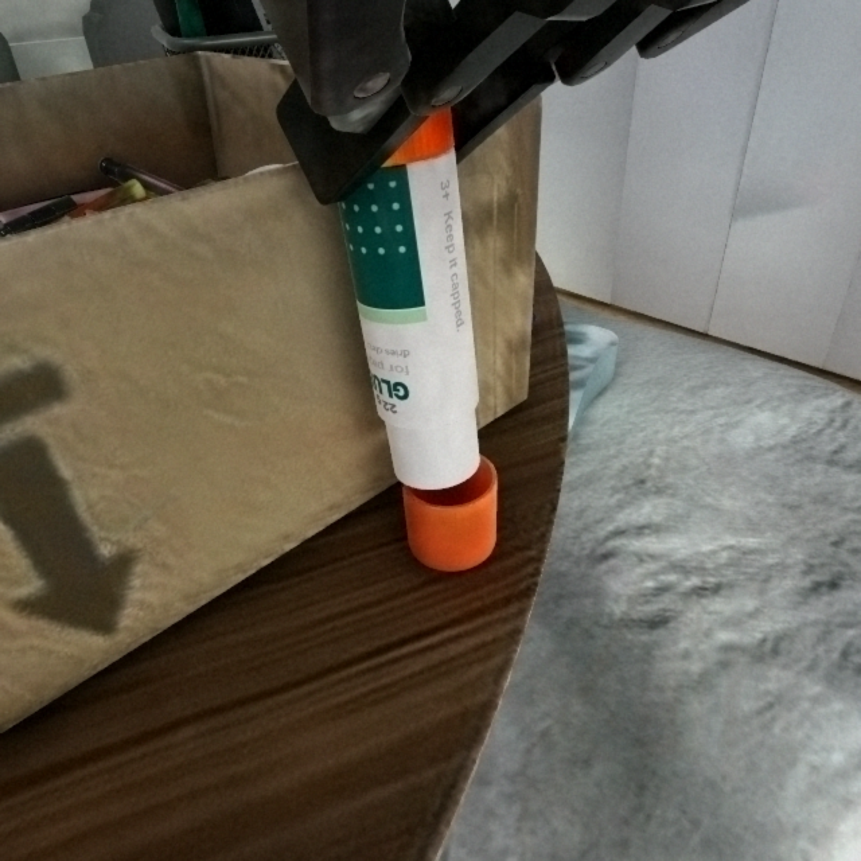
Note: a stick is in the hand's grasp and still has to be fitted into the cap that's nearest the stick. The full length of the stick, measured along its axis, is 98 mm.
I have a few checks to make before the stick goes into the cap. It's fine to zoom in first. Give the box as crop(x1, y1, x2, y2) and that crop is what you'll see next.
crop(250, 0, 780, 530)
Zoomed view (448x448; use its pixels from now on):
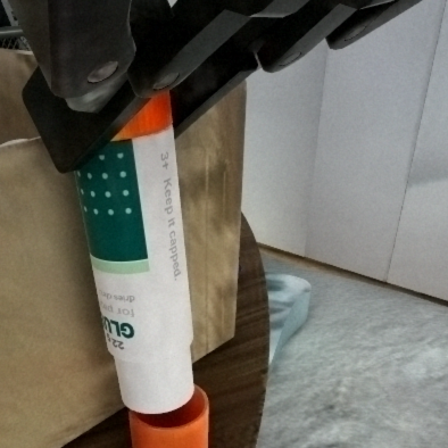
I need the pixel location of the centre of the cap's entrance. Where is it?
[168, 402]
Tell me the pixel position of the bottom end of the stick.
[157, 391]
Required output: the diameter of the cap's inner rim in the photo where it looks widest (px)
73 px
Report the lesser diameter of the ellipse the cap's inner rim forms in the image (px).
47 px
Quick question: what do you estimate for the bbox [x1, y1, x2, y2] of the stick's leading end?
[121, 372, 194, 413]
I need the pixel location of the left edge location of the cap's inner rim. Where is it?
[131, 404]
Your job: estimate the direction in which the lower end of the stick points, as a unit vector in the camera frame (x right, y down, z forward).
[0.12, 0.84, 0.52]
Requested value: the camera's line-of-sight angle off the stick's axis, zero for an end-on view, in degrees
56°
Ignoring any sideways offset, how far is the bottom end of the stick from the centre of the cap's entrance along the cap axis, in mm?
4.5 mm
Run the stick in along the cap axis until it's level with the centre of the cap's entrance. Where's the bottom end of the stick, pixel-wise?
[158, 402]
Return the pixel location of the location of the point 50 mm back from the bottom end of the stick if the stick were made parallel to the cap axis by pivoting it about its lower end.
[148, 248]
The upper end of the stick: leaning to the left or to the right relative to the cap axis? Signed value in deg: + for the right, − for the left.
-4
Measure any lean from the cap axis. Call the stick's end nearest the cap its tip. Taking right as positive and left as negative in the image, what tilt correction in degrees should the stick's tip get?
-4°
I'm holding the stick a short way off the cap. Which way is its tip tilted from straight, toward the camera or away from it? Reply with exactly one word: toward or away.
toward
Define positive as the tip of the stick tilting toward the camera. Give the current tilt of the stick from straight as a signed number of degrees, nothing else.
5
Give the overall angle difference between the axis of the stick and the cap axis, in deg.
6°
